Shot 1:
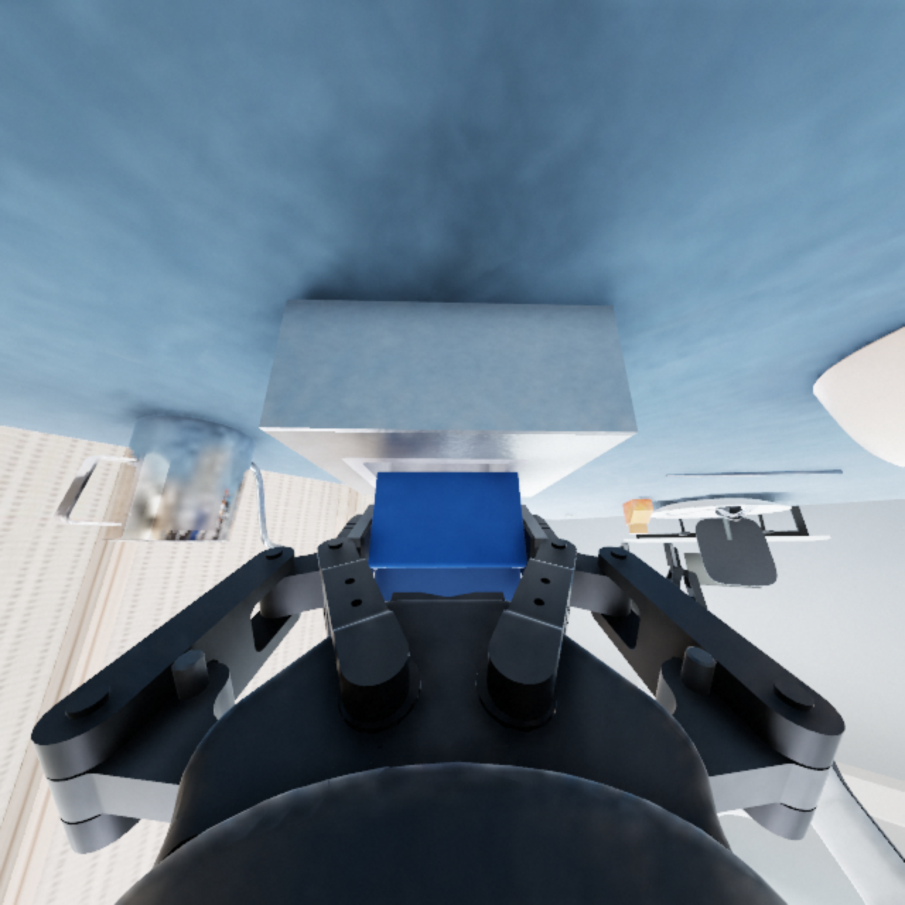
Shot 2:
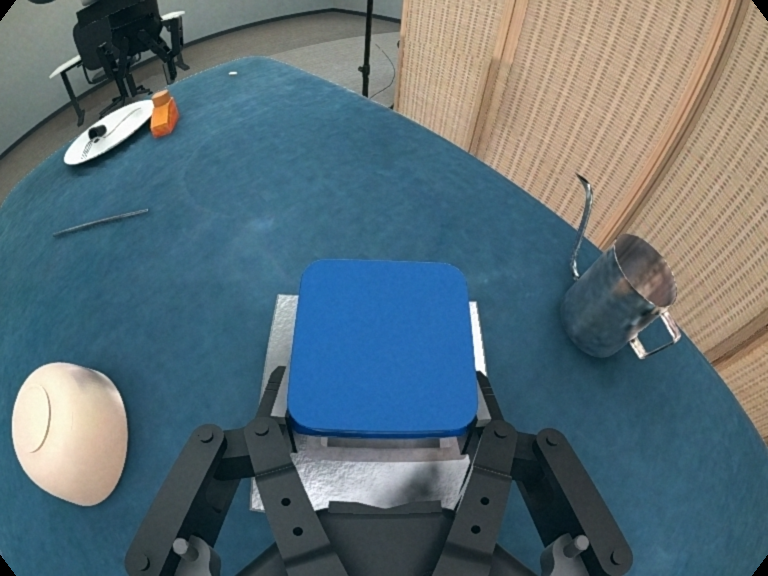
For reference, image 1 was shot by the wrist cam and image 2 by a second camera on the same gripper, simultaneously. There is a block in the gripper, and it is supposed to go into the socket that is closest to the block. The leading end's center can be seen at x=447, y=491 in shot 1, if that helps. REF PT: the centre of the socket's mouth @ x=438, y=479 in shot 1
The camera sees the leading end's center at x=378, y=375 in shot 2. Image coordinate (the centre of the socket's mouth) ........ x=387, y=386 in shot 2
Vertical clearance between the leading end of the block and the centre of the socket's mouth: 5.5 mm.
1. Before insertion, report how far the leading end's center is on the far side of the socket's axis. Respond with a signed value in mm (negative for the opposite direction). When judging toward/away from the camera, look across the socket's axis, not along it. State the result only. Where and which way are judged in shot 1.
4
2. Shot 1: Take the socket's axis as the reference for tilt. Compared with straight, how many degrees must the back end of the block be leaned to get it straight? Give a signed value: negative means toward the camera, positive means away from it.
+5°
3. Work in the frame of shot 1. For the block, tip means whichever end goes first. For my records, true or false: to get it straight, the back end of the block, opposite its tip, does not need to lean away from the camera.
False
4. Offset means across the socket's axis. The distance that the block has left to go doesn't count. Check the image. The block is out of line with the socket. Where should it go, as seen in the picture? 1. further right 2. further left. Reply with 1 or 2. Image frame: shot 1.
2
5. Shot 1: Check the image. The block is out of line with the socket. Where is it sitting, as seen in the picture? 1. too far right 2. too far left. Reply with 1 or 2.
1
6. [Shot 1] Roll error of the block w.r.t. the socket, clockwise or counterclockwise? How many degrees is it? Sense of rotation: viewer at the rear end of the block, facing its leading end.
0°
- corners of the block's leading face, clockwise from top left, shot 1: x=375, y=471, x=519, y=471, x=496, y=504, x=397, y=505
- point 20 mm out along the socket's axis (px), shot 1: x=437, y=518
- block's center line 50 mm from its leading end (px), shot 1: x=447, y=594
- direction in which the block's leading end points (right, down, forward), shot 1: [-0.01, -0.92, 0.40]
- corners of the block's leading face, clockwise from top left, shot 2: x=319, y=315, x=438, y=318, x=443, y=438, x=311, y=436
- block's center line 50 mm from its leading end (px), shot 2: x=383, y=345
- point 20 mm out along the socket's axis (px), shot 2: x=390, y=374
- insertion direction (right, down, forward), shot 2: [-0.06, 0.55, 0.84]
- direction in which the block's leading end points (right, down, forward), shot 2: [-0.05, 0.47, 0.88]
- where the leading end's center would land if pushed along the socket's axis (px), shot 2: x=377, y=378
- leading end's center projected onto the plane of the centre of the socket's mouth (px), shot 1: x=447, y=481
